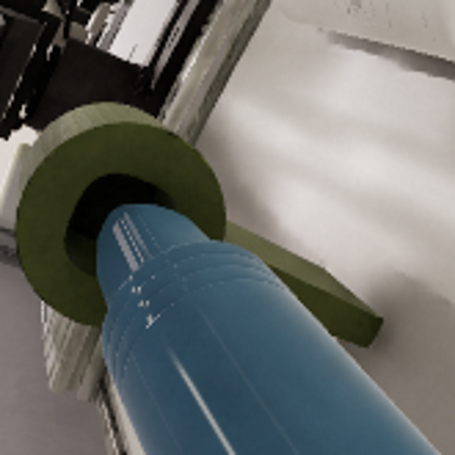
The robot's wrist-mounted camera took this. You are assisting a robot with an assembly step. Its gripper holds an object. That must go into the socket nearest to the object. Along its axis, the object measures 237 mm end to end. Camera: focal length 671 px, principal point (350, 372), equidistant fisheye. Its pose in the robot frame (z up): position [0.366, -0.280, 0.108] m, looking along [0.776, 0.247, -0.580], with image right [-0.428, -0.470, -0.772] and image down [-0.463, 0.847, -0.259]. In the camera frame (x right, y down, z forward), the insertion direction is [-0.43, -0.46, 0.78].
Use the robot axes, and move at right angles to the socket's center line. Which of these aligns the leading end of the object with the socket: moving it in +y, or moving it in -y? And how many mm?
+y, 0.7 mm

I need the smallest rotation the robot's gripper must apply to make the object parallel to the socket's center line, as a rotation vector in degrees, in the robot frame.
[0, 10, 5]

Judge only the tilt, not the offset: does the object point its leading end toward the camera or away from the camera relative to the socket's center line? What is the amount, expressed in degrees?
toward, 10.7°

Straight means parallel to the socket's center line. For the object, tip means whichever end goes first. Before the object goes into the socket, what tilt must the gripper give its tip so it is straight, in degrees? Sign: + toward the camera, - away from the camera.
-10.7°

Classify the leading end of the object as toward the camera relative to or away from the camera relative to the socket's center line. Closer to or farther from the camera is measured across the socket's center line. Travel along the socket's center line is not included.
away

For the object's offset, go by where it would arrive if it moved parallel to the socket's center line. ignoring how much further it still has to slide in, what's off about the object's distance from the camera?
it's too far

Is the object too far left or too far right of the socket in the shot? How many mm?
Right, 2.2 mm

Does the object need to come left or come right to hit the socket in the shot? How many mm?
Left, 2.2 mm

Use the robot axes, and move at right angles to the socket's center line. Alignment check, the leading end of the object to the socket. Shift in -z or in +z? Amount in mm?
+z, 2.6 mm

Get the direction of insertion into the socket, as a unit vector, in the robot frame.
[1.00, 0.00, 0.00]

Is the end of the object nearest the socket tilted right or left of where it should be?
left

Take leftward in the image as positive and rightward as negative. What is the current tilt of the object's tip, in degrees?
2.3°
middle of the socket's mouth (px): (122, 230)
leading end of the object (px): (136, 236)
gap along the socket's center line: 3.3 mm
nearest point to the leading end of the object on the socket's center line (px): (124, 235)
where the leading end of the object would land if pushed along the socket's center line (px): (134, 232)
